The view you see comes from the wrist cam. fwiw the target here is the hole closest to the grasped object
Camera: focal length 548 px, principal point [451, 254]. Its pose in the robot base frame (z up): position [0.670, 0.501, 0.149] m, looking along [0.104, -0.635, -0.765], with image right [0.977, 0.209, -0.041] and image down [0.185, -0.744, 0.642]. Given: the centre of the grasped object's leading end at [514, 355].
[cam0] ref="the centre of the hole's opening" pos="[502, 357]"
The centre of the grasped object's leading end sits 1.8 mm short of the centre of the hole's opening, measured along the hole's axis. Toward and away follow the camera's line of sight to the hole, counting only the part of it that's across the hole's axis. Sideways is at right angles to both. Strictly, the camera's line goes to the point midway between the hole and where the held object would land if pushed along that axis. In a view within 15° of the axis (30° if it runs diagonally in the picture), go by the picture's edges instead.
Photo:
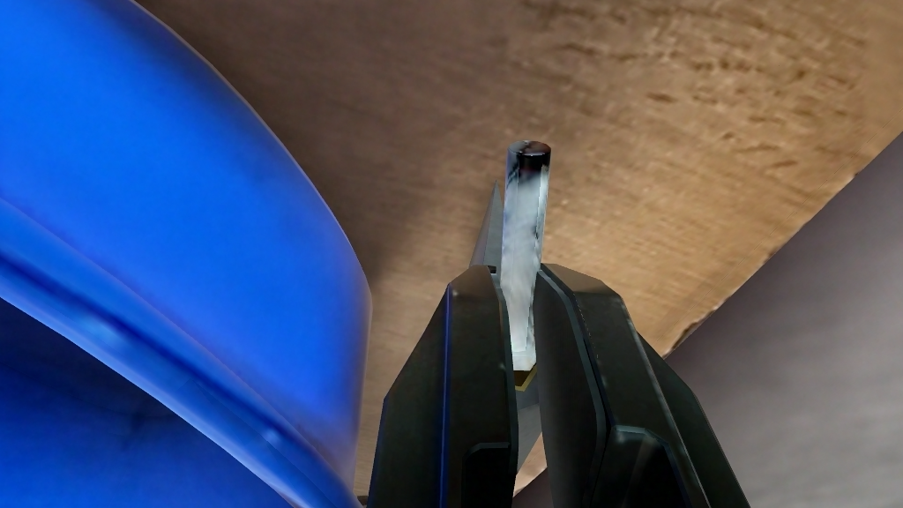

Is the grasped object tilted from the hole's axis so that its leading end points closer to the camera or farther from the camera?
Closer
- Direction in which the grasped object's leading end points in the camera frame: [0.00, 0.86, 0.52]
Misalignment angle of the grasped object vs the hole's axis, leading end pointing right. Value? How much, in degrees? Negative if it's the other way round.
14.8
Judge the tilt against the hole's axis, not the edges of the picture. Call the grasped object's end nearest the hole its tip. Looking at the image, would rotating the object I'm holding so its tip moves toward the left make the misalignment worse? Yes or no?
No
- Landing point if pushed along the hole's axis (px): [511, 360]
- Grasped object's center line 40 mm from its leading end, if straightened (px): [581, 205]
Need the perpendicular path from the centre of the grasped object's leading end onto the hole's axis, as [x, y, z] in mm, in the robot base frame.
[-2.1, 0.0, -0.4]
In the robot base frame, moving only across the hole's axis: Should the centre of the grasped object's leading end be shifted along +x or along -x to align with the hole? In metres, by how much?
-x, 0.002 m
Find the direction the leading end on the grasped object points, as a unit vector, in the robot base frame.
[0.21, -0.96, 0.15]
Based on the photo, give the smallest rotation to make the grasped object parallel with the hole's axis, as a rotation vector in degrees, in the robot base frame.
[9, 0, -12]
